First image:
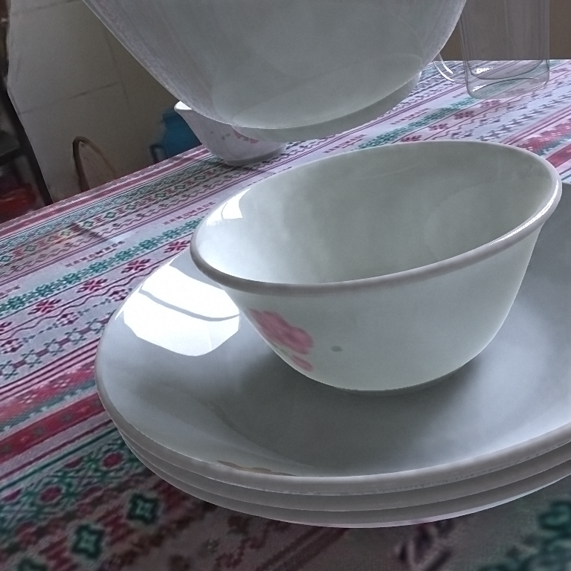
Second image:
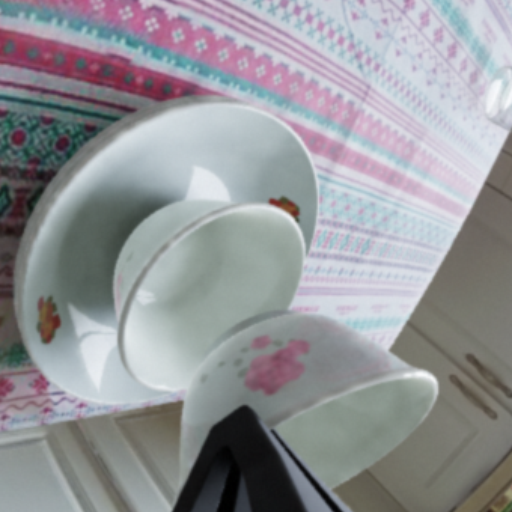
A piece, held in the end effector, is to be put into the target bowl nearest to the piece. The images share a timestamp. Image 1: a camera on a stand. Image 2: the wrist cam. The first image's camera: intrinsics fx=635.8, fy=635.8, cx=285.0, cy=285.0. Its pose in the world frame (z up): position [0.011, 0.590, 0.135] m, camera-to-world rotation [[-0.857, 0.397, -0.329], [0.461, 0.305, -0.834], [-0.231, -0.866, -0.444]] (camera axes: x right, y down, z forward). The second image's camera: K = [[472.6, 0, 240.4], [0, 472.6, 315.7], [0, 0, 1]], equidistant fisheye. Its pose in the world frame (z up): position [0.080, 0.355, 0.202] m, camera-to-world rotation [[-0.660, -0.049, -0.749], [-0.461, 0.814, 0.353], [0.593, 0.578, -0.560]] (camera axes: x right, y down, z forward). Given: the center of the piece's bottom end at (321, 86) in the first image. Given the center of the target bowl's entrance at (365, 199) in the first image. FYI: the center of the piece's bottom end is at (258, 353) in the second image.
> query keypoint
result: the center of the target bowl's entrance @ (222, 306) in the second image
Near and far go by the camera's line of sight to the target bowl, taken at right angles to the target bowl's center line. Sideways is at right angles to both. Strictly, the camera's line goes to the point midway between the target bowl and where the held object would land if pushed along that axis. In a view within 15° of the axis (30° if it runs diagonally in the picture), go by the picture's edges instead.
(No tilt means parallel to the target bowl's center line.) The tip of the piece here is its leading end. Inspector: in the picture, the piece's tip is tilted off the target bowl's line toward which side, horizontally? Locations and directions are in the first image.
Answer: Right
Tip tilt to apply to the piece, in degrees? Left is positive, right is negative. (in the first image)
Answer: +2°
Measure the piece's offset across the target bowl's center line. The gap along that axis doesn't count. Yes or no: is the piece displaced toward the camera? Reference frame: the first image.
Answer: Yes
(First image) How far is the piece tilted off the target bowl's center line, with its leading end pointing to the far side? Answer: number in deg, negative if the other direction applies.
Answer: +15
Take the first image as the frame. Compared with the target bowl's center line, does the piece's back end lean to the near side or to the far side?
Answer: Near side
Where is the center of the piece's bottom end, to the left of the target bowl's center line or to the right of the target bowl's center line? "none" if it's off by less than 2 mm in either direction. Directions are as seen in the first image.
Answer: Left
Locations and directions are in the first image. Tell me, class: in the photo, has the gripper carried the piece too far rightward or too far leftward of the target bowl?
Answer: It has carried it too far leftward.
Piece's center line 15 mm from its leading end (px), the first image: (308, 32)
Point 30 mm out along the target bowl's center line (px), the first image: (346, 99)
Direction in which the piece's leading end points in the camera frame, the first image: [0.26, 0.71, 0.66]
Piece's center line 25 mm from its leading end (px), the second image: (282, 401)
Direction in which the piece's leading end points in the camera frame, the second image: [-0.37, -0.72, 0.58]
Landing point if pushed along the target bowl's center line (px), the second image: (211, 306)
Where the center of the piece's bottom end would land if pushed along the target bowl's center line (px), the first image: (346, 208)
